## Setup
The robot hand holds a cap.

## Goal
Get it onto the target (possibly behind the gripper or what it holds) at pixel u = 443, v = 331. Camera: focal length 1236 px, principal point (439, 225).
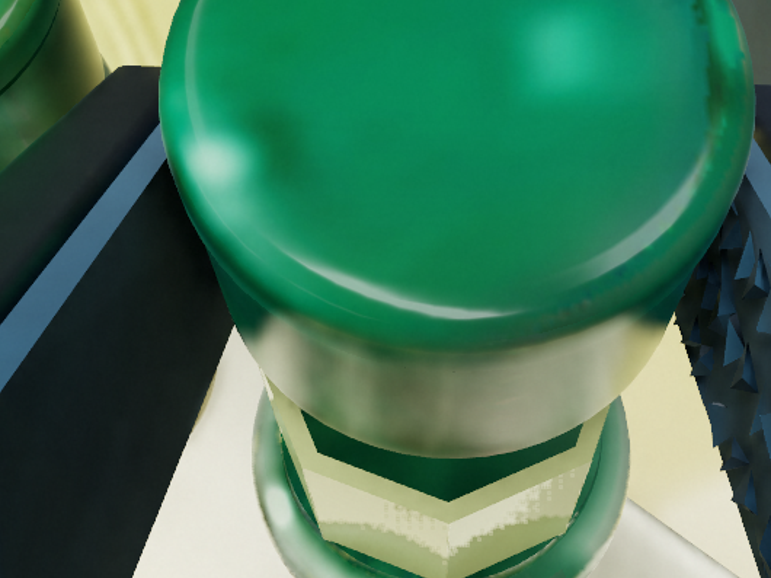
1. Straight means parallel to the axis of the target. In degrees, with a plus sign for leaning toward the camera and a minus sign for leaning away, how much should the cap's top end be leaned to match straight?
-2°
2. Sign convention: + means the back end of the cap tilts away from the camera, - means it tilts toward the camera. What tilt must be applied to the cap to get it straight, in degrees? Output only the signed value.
+2
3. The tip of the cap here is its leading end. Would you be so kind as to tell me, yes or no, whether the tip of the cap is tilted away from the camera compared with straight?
Yes
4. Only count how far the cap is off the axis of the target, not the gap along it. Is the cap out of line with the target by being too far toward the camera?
No
